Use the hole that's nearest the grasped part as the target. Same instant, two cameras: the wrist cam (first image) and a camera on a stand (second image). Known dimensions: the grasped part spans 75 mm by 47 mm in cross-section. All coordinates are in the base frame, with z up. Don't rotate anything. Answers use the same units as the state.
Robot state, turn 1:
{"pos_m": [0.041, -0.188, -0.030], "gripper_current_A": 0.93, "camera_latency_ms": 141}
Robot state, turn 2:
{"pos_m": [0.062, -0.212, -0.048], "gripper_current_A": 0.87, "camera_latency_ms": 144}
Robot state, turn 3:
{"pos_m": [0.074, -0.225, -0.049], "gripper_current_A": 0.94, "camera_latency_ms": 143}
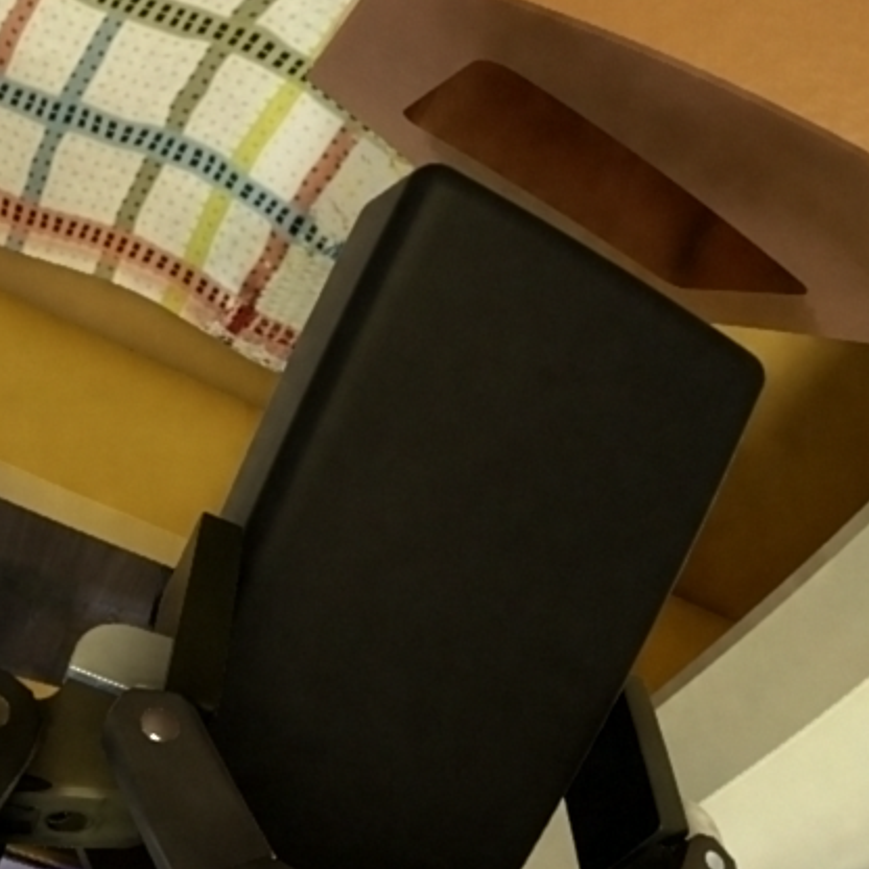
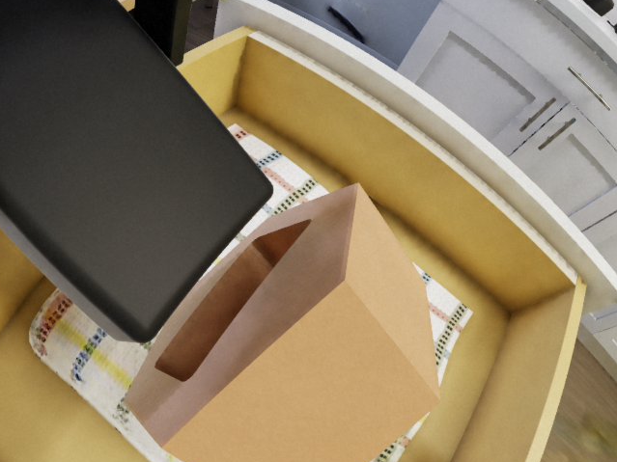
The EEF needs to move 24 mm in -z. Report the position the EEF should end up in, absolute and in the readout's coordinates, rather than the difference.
[0.074, -0.225, -0.073]
